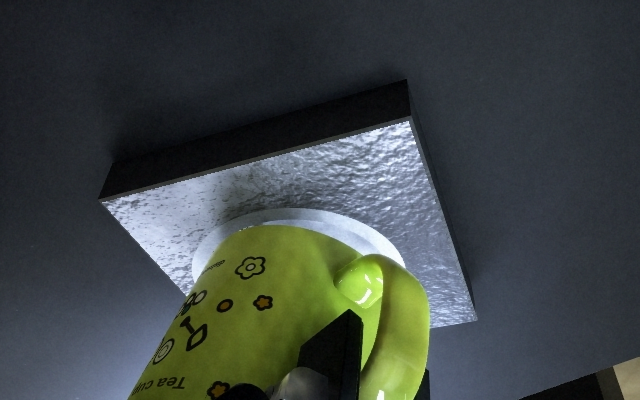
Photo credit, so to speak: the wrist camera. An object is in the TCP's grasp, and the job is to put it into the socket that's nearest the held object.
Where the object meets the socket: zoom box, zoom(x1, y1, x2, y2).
zoom(100, 40, 460, 400)
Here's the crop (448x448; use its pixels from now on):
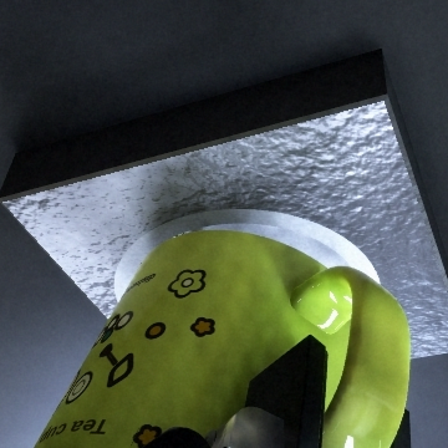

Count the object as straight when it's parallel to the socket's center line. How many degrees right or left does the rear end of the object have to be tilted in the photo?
13.8° right.

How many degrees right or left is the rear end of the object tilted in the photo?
13.8° left.

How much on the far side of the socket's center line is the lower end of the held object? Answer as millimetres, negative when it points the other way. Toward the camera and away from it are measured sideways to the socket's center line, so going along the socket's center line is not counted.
-13

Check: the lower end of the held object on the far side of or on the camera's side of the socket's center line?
camera's side

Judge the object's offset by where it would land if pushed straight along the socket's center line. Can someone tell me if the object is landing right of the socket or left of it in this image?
It's landing right of it.

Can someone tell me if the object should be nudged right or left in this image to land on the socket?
It should be nudged left.

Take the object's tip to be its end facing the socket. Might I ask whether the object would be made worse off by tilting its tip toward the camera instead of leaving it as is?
No

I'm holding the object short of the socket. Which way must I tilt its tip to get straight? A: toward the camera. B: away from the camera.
A
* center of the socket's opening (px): (247, 300)
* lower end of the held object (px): (251, 318)
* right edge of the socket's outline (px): (361, 307)
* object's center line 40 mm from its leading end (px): (213, 418)
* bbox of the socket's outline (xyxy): [133, 223, 362, 361]
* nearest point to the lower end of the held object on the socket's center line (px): (245, 338)
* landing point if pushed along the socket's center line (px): (253, 279)
